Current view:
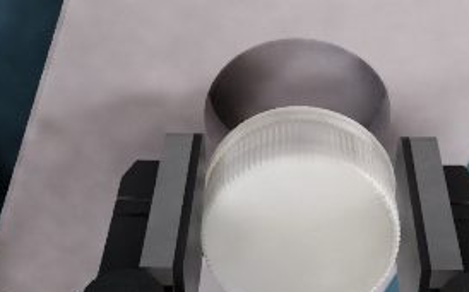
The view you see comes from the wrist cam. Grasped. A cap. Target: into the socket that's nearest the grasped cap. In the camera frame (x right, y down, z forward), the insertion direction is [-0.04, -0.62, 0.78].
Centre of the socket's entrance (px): (297, 117)
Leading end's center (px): (300, 192)
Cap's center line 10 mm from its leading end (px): (300, 219)
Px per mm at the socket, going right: 5.0
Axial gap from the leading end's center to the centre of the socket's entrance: 17 mm
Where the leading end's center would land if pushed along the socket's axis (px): (299, 139)
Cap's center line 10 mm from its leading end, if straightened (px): (300, 227)

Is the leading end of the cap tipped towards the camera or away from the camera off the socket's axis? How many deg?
11° away

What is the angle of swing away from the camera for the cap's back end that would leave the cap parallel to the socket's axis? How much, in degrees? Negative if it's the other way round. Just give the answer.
11

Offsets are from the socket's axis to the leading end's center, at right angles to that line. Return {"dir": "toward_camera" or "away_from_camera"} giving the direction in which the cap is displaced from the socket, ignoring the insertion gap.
{"dir": "away_from_camera"}

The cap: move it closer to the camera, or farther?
Closer
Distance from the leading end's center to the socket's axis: 6 mm
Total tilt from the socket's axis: 11°
